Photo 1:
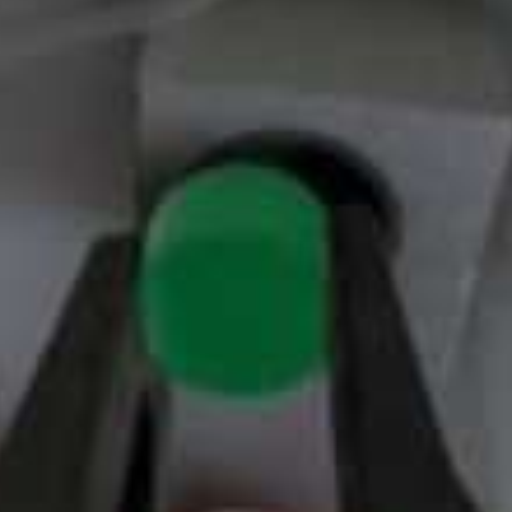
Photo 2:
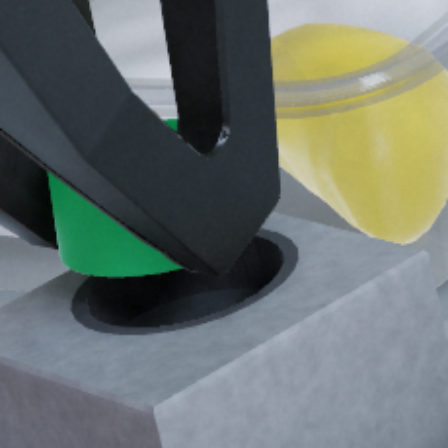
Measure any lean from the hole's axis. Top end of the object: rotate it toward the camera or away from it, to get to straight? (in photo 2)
Toward
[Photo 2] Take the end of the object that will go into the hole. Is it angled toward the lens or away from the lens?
Toward the lens
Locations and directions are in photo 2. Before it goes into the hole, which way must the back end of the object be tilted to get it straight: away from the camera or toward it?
The back end must be tilted 4° toward the camera.
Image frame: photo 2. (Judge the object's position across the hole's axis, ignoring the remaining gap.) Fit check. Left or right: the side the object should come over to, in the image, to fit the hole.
Right
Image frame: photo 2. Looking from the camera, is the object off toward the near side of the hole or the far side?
Far side
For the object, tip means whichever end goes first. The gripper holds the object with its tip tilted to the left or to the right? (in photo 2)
The tip is tilted to the left.
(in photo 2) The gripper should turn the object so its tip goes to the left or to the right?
So the tip goes to the right.
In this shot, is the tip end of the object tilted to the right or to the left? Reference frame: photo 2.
It's tilted to the left.
